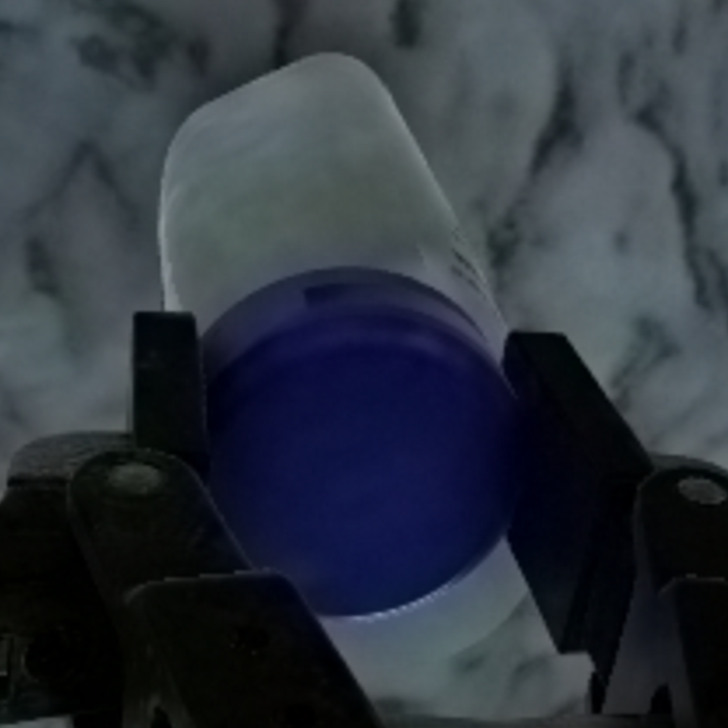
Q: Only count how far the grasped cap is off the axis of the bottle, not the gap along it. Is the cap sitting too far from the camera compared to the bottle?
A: No

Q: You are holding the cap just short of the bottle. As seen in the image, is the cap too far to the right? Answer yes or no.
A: No

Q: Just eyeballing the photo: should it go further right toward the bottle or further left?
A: It should go further right.

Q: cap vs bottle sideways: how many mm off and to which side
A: 4 mm, left
